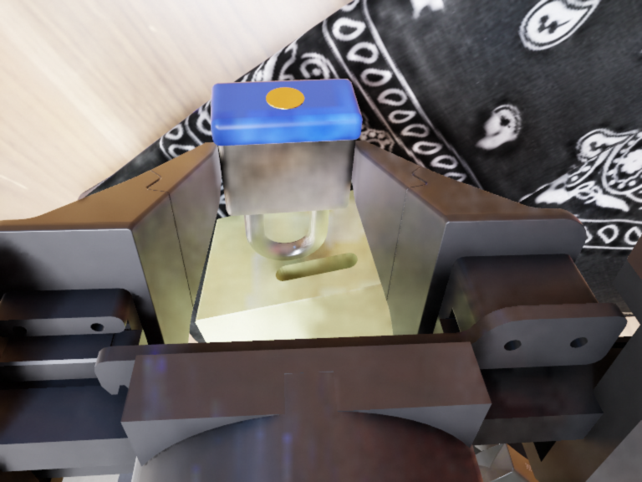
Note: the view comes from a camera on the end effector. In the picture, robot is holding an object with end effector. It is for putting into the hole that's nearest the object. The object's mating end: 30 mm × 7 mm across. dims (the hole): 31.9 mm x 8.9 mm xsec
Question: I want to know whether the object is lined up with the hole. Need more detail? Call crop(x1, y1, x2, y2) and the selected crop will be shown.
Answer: crop(70, 20, 370, 320)
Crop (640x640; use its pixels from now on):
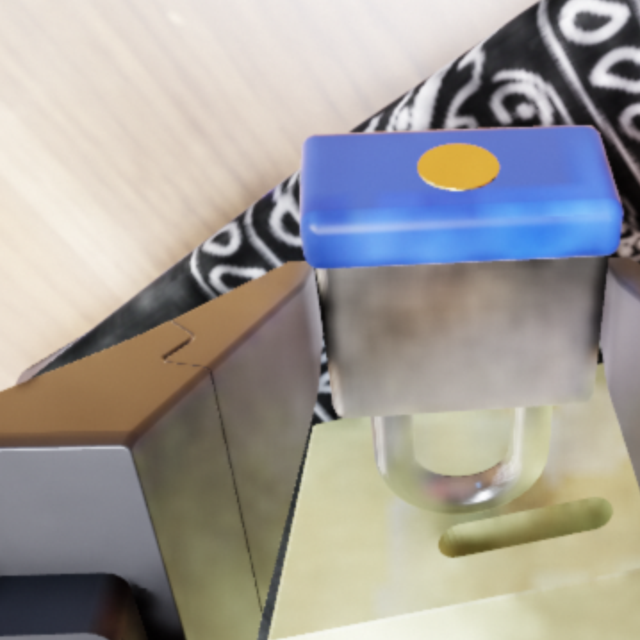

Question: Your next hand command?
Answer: Swing the object's back end 12° to the left and 14° further from the camera, pivoting on its leading end. Twist it 4° clockwise, as seen from its back end. Move the object 0.93 cm to the right and 0.81 cm nearer to the camera. Then slide it straight in.

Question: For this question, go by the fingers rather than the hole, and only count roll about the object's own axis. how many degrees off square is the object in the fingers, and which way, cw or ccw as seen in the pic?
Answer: 3° ccw

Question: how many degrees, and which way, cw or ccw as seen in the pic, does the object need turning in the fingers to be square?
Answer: 3° cw

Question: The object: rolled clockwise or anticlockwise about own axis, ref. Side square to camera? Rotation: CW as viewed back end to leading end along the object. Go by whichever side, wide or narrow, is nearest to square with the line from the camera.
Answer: anticlockwise
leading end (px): (463, 507)
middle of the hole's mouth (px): (524, 527)
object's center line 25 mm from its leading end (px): (462, 410)
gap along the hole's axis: 0.22 cm
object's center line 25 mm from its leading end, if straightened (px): (424, 395)
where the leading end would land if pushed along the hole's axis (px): (466, 516)
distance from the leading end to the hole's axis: 1.24 cm
